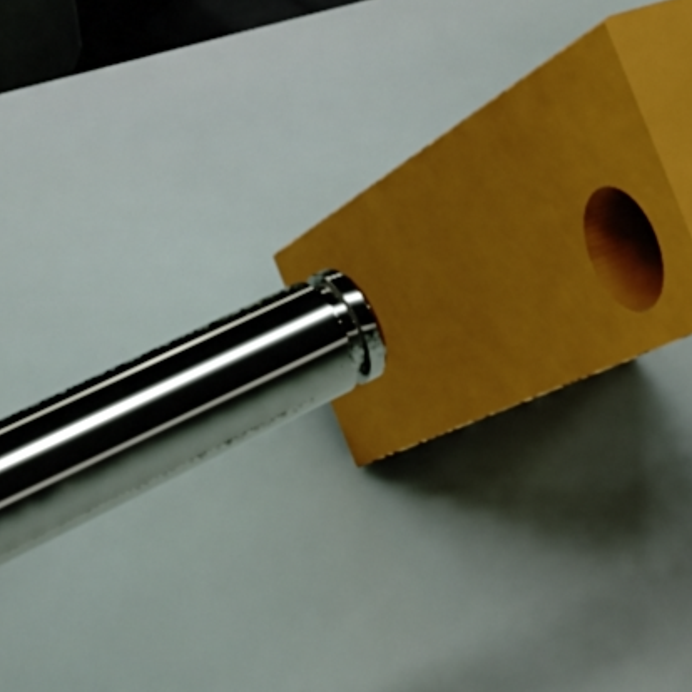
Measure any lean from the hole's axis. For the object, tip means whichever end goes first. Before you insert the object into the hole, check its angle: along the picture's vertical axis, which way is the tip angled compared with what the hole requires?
Up

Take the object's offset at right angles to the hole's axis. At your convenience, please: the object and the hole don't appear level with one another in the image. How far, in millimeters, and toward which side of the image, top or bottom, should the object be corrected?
Toward the bottom, 2.5 mm

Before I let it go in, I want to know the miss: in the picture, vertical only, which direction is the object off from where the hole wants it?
Up

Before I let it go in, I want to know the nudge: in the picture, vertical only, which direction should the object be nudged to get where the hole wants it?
Down

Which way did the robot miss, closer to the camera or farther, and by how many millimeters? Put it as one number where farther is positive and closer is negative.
+9.1 mm

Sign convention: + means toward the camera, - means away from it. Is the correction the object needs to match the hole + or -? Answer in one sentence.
The correction is +.

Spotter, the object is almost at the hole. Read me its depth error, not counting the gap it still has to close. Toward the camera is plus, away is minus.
-9.1 mm

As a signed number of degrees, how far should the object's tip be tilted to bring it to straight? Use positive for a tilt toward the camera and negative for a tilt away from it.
-2°
